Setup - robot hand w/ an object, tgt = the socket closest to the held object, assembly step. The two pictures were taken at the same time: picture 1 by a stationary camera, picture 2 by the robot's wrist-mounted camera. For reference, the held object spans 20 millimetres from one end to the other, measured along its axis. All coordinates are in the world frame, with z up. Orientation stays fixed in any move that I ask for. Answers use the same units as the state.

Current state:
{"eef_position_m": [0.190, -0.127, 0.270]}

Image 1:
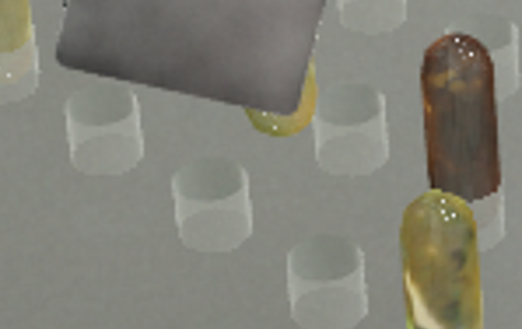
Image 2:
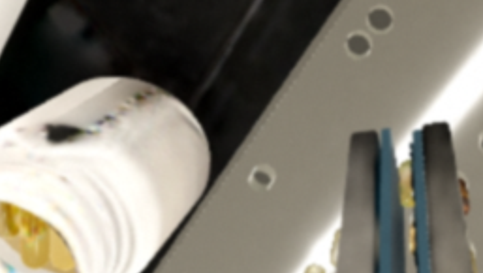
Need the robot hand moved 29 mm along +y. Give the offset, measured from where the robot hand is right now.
[0.000, 0.029, 0.000]
